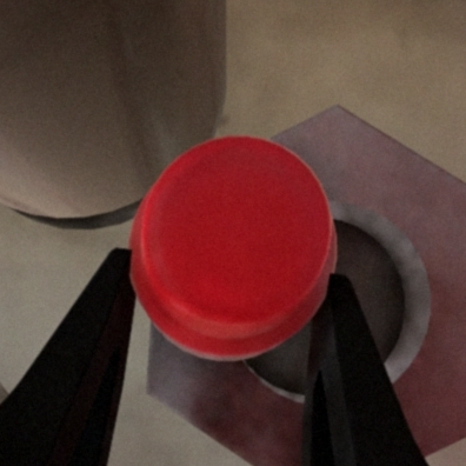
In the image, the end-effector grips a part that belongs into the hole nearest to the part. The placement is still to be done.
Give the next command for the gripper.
Tilt the part's rear end 5.8° down in the image, pivoting on its leading end. Move the part 20 mm right and 6 mm down in the image. Then guide it straight in.
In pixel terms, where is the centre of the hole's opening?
(327, 302)
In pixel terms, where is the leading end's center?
(227, 267)
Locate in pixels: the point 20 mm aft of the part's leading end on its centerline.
(231, 242)
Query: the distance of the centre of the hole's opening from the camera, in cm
12.8 cm
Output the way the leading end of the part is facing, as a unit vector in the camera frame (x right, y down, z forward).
[0.03, 0.17, 0.99]
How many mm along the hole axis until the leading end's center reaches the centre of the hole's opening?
Unclear from nearly end-on: about 1 to 14 mm. A look from the side would help.
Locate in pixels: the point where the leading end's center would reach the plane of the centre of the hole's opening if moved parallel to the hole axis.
(228, 271)
